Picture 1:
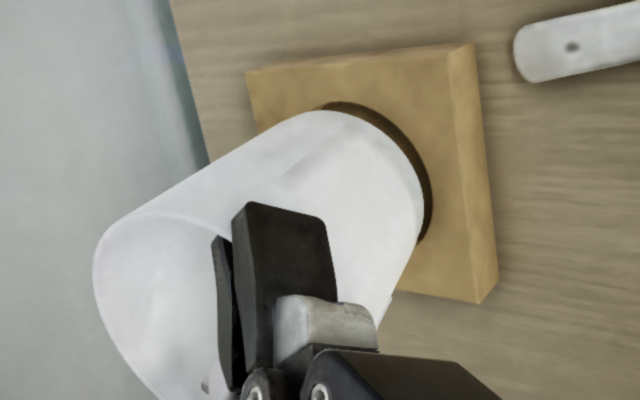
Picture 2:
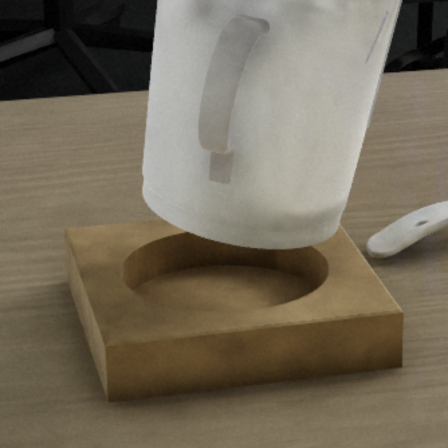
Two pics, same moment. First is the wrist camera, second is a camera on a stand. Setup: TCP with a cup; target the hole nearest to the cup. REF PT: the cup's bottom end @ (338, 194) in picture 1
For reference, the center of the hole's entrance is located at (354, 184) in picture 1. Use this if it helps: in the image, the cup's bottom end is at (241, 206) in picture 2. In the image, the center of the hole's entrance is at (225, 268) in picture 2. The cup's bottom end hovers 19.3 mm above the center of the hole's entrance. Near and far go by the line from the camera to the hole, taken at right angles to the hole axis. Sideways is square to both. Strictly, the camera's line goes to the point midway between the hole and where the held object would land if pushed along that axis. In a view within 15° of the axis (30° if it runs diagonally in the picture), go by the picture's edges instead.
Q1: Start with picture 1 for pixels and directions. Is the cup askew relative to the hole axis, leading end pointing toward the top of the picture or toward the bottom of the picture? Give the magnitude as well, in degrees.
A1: 8 deg up
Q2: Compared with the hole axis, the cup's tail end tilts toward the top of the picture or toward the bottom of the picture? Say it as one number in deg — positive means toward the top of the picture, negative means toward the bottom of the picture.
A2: -8
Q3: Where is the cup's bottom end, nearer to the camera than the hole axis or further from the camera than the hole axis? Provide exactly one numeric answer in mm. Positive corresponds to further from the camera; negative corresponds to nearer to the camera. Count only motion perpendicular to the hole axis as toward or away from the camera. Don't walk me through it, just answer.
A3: -7.8
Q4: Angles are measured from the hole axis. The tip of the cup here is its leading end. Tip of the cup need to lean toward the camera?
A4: Yes
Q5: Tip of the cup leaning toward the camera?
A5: No
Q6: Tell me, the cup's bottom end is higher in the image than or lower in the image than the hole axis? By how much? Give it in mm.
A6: 0.5 mm higher
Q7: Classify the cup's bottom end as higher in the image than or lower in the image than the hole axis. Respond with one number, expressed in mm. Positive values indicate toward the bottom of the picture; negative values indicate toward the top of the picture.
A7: -0.5
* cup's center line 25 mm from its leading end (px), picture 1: (307, 227)
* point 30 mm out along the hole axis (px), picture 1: (308, 215)
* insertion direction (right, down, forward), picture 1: [0.59, -0.39, 0.71]
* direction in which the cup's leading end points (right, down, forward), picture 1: [0.43, -0.44, 0.78]
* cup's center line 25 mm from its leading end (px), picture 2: (253, 135)
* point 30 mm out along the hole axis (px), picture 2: (223, 182)
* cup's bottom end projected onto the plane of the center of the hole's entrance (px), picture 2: (242, 261)
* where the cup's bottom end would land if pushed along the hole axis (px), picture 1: (366, 174)
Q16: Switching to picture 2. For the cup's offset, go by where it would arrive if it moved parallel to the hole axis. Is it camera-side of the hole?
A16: No.
